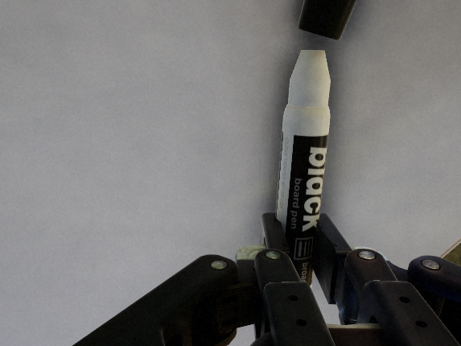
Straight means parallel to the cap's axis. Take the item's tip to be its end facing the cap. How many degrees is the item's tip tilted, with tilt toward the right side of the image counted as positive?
-14°

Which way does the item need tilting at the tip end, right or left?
Right

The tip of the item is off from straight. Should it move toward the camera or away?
toward

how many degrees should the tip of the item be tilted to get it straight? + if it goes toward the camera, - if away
+3°

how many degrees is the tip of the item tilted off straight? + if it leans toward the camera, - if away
-3°
